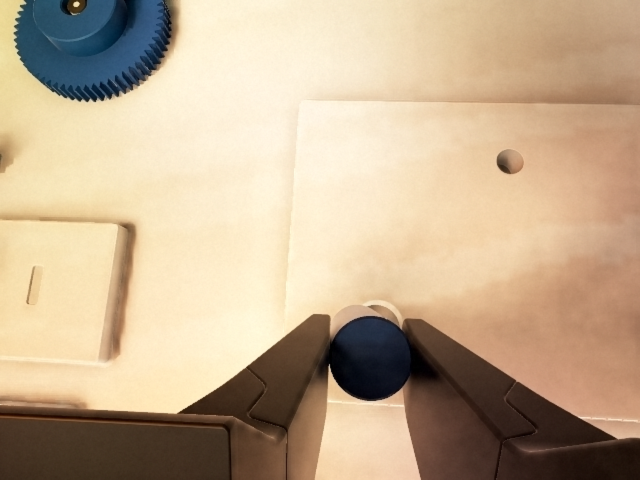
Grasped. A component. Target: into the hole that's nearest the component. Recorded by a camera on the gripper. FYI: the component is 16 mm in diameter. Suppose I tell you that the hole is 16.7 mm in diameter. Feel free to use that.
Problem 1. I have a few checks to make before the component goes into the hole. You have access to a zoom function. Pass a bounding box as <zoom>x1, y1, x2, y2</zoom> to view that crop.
<zoom>280, 250, 430, 400</zoom>
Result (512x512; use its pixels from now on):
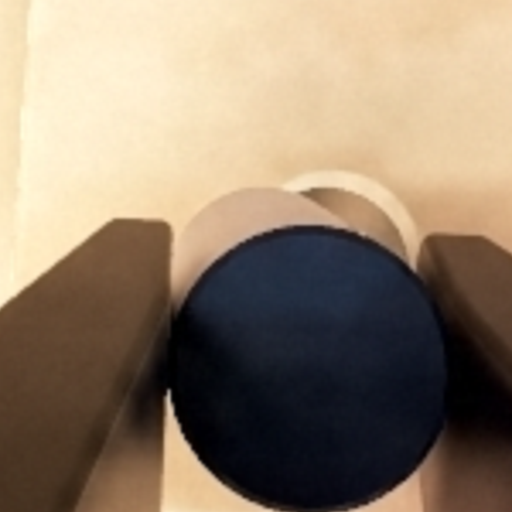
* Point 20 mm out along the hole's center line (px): (343, 246)
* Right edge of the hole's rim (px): (422, 260)
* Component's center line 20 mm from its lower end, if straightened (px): (263, 269)
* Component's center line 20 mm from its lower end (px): (277, 309)
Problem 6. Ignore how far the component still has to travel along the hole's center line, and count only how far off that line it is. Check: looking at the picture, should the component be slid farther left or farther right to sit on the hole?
Farther right
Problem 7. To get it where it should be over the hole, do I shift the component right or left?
right
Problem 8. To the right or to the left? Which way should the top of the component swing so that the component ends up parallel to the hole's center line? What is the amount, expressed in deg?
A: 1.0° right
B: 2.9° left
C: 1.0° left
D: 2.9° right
B
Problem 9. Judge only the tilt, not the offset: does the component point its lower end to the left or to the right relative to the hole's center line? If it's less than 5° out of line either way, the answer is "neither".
neither
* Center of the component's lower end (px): (262, 282)
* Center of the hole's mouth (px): (332, 260)
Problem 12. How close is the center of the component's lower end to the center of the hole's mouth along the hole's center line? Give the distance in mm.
Can't tell exactly when looking along the axis: about 8 to 26 mm. A side view would help.
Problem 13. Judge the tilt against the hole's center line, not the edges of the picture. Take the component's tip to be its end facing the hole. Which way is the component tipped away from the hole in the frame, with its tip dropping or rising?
rising
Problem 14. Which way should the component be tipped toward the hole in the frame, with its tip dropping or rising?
dropping
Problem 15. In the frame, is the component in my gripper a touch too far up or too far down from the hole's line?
down
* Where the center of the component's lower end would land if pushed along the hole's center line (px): (262, 291)
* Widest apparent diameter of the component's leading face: 192 px
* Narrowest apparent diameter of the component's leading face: 188 px
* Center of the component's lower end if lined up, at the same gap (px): (342, 247)
